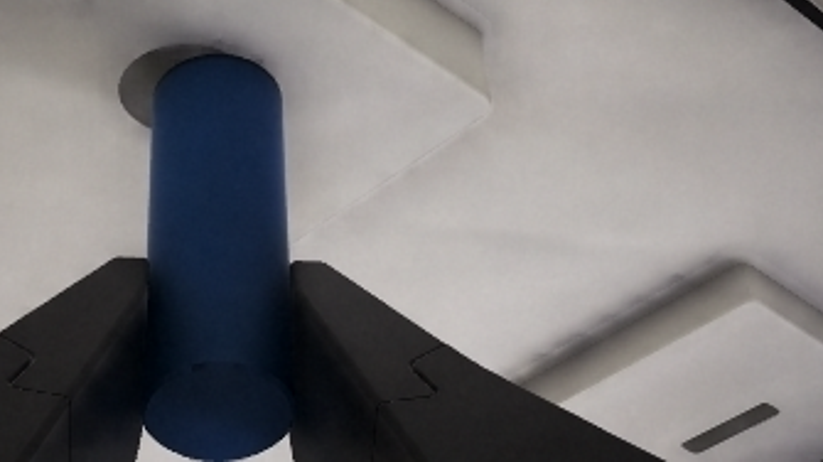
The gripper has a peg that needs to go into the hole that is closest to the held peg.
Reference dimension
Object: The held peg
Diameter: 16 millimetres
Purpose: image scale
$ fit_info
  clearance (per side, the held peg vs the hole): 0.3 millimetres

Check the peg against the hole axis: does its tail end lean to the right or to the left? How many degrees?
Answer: 0°

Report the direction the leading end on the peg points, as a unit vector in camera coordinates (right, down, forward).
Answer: [-0.02, -0.63, 0.77]

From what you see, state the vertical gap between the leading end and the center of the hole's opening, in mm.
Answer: 1.6 mm

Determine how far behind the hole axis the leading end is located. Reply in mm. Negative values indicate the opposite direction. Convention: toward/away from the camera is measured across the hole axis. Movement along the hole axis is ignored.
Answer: -0.3

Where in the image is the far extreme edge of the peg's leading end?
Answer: (216, 147)

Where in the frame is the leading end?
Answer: (217, 100)

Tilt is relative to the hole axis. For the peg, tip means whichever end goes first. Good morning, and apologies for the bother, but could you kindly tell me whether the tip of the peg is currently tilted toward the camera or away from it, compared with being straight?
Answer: Away

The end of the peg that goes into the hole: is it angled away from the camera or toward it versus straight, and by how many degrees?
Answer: Away from the camera, 7°

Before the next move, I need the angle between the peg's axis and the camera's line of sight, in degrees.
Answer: 42°

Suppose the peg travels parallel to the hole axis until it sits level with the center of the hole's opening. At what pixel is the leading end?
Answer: (217, 90)

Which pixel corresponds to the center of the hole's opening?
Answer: (187, 92)

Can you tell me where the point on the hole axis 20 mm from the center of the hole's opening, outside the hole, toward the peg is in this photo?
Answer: (185, 220)
